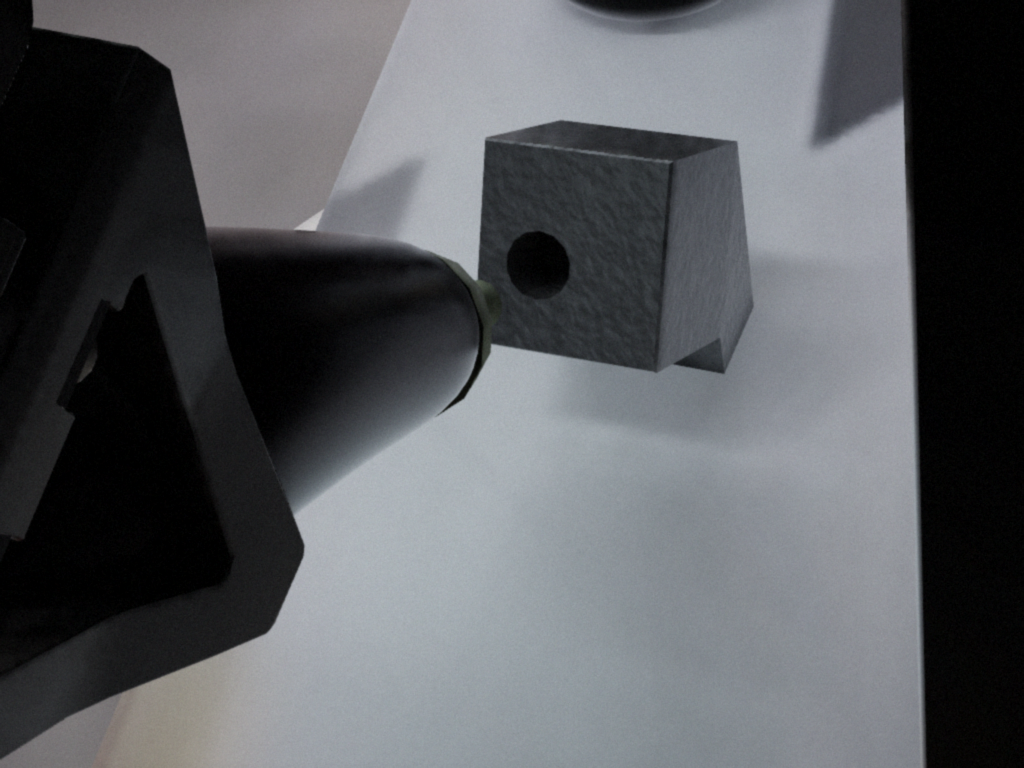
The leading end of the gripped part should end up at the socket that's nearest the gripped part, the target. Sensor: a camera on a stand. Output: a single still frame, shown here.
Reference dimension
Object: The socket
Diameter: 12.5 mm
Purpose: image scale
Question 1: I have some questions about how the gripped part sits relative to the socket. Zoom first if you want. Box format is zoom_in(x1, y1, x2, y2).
zoom_in(340, 150, 620, 430)
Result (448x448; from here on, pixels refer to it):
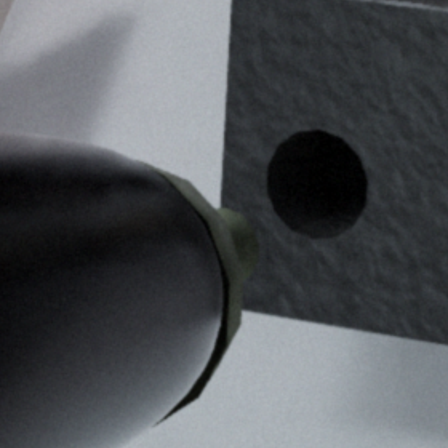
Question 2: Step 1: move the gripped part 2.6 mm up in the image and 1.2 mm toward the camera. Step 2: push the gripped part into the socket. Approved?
Yes. It's already straight, so go ahead.
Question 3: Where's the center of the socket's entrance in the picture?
(316, 184)
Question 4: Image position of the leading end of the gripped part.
(223, 246)
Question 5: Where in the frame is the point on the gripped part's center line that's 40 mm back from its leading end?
(28, 329)
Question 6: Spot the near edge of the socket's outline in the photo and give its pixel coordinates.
(363, 166)
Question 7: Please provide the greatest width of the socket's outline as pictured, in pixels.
111 px
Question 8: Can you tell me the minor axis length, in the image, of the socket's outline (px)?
98 px
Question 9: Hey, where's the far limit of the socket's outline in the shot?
(270, 202)
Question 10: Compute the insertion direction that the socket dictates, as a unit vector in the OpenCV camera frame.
[0.43, -0.21, 0.88]
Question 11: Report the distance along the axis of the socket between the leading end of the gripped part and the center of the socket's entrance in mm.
23.0 mm
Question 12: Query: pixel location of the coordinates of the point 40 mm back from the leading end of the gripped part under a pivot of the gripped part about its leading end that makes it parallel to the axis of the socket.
(33, 321)
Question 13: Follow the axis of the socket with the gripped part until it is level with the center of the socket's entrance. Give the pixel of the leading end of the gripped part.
(316, 210)
